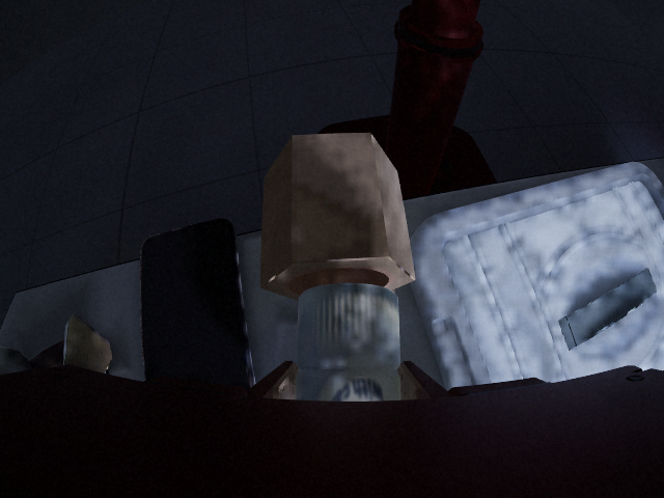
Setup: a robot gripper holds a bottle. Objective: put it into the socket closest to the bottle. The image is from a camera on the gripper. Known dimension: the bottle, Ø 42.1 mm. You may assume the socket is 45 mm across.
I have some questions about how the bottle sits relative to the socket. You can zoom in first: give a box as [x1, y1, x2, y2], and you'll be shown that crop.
[240, 240, 480, 480]
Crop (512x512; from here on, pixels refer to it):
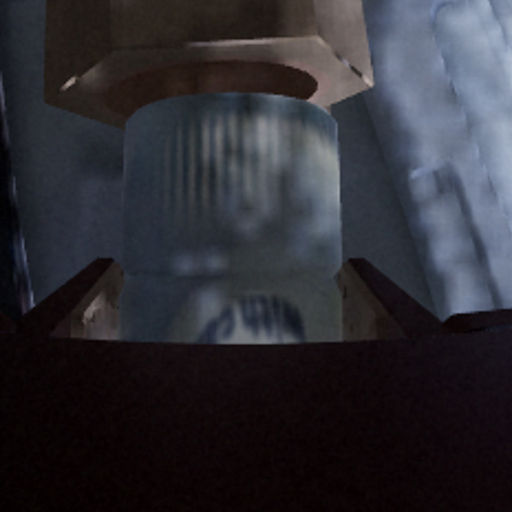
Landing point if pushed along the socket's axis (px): [228, 89]
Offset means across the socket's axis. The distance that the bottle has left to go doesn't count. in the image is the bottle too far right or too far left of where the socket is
too far right
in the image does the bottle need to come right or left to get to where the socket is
left
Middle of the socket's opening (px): [210, 96]
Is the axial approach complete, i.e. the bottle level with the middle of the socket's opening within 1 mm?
No
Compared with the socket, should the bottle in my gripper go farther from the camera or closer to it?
It should go farther from the camera.
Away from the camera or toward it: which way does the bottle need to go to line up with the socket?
away
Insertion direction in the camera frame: [-0.06, -0.92, 0.39]
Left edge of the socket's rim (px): [104, 103]
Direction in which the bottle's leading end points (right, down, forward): [0.01, -0.92, 0.39]
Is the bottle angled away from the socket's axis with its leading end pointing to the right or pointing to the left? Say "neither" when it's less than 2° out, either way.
Right
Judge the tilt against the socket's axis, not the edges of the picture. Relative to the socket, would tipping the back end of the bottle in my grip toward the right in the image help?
Yes
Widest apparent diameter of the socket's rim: 215 px
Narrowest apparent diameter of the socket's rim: 62 px
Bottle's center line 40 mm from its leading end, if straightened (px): [245, 320]
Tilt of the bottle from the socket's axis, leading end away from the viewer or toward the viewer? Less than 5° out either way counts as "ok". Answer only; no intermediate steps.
ok
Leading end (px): [231, 120]
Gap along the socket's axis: 6.5 mm
